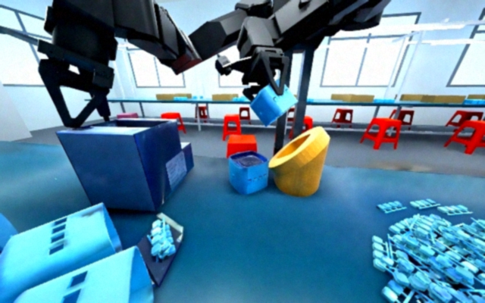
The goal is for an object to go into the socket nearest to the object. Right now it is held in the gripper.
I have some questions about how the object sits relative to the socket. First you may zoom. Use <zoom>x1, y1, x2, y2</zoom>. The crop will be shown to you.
<zoom>270, 80, 390, 200</zoom>
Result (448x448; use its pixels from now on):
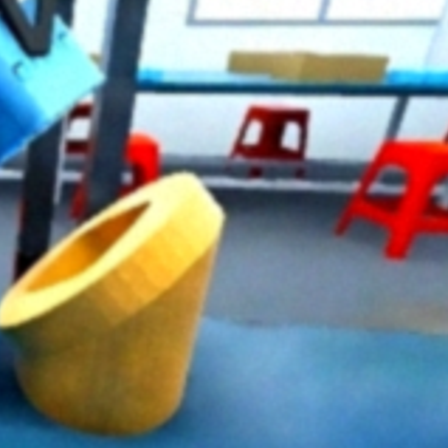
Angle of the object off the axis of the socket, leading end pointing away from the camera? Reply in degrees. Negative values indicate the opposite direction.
-2
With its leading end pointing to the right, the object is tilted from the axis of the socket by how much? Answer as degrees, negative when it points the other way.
-2
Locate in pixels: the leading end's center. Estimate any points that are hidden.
(43, 130)
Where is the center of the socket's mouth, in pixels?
(84, 249)
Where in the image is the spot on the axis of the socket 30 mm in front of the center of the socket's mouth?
(53, 212)
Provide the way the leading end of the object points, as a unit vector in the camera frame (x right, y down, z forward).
[0.61, 0.79, 0.01]
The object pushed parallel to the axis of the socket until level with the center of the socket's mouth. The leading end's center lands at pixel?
(117, 220)
